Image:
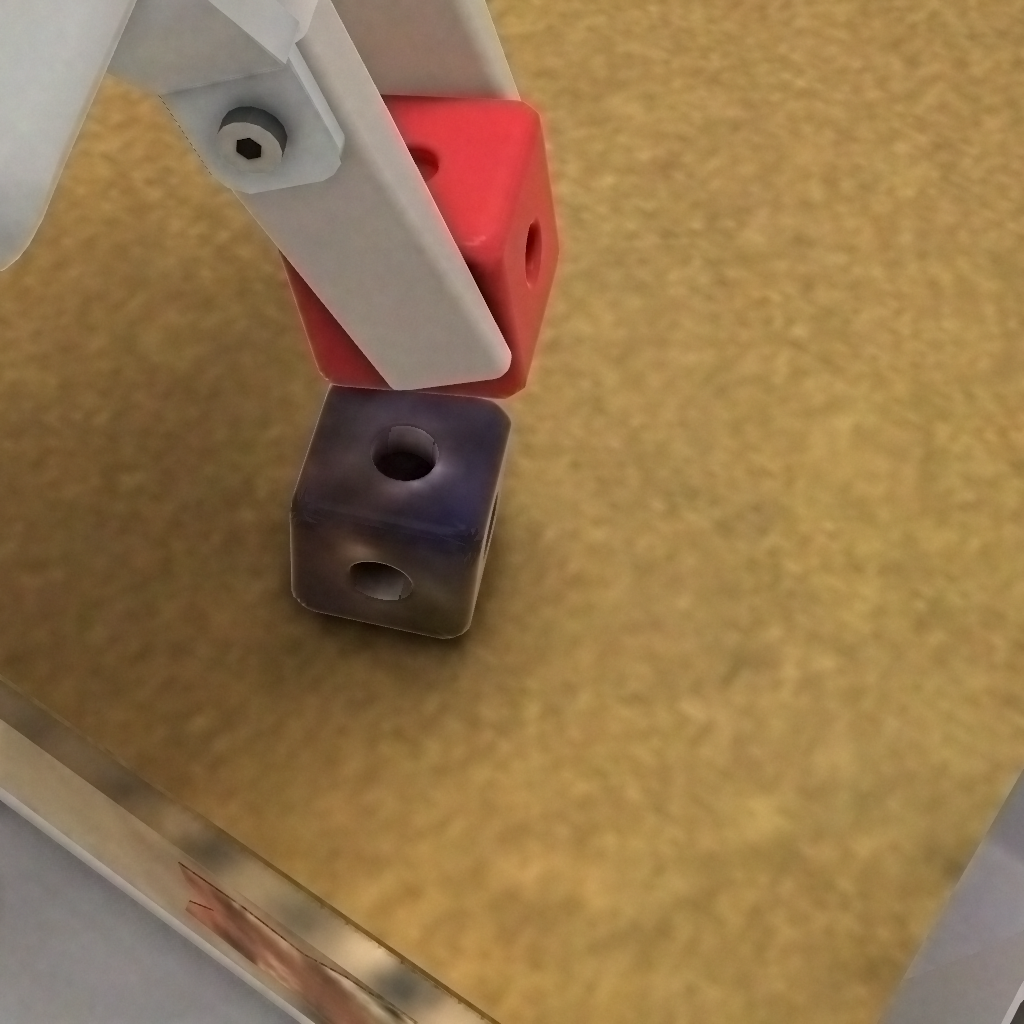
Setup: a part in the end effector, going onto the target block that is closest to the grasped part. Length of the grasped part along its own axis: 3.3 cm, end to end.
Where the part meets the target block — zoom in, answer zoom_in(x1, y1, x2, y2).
zoom_in(140, 100, 620, 580)
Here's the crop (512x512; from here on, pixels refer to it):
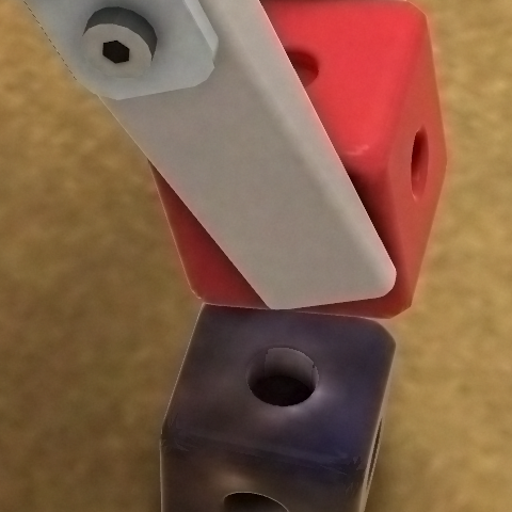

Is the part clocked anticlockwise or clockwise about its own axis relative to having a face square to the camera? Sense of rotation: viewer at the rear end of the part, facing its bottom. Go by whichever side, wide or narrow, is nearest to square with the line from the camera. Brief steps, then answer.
Across its bottom, its midline runs from [222, 228] to [430, 243]
Square to the camera, that would run from [219, 259] to [430, 211]
So it's rolled about 23° clockwise
=> Clockwise

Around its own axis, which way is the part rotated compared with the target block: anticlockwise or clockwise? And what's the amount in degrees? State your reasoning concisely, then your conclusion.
Across its bottom, its midline runs from [222, 228] to [430, 243]
Matched to the target block, that would run from [221, 229] to [430, 241]
So it's rolled about 1° clockwise
=> Clockwise, 1 degree

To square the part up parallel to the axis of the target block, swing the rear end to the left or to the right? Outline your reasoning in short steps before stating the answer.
Bottom at [324, 235]
10 mm back along its center line: [313, 189]
If it were straight, that would be at [328, 190]
The difference has a component of 14.9 px to the left
At about 6.87 px/mm, that's 14.9 / 6.87 = 2.2 mm
Its rear end leans asin(2.2 / 10) = 13° that way, so its bottom points to the right
=> Right

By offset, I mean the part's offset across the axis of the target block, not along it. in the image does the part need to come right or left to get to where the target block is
left

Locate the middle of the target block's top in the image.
[282, 374]

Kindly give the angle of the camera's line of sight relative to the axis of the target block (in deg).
37 degrees

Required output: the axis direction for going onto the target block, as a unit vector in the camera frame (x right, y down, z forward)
[-0.09, 0.57, 0.82]

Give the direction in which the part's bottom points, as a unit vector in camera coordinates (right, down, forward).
[0.13, 0.59, 0.80]

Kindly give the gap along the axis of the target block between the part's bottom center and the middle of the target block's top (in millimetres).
35.8 mm

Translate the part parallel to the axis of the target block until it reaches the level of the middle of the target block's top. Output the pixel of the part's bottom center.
[312, 377]
